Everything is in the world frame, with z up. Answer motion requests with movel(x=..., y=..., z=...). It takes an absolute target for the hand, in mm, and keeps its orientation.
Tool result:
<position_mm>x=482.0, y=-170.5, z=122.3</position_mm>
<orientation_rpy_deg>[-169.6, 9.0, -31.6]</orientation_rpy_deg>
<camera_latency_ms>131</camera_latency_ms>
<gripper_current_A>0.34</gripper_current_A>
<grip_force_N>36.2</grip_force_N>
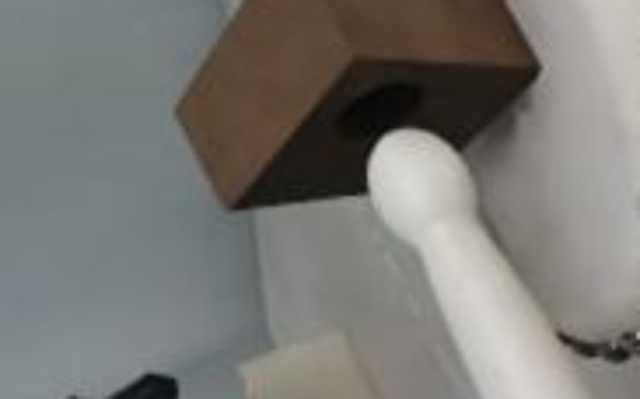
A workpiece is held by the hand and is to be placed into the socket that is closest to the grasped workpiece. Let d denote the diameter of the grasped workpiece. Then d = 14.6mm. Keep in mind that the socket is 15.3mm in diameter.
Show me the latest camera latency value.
131 ms
